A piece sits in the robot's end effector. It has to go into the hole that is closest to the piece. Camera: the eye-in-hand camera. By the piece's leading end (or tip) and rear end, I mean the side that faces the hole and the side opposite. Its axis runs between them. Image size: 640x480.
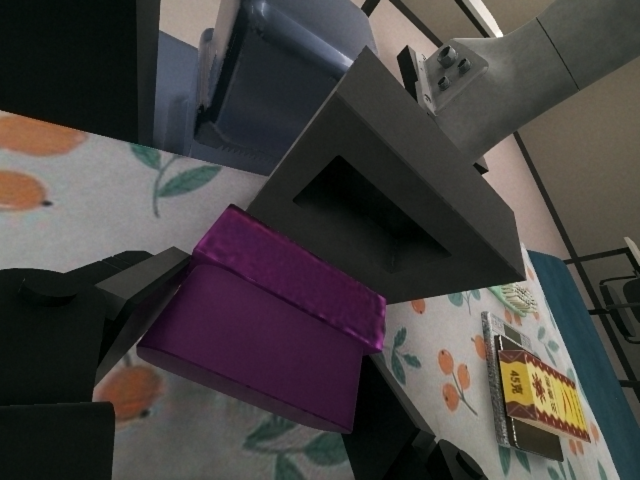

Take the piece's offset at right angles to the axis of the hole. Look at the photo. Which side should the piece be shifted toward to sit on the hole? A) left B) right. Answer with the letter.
B
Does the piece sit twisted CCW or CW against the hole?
It sits twisted 4.5° CCW.
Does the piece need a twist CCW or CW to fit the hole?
It needs a 4.5° twist CW.
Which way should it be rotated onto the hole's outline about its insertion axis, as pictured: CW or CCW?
CW
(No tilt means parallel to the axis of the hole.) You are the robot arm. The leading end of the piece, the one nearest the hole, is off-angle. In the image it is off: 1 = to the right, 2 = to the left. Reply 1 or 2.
2
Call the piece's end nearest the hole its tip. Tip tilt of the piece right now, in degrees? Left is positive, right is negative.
+2.7°
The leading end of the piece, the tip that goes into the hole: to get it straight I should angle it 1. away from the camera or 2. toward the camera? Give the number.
2
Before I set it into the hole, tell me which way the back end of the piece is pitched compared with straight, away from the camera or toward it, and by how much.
Toward the camera by 6.9°
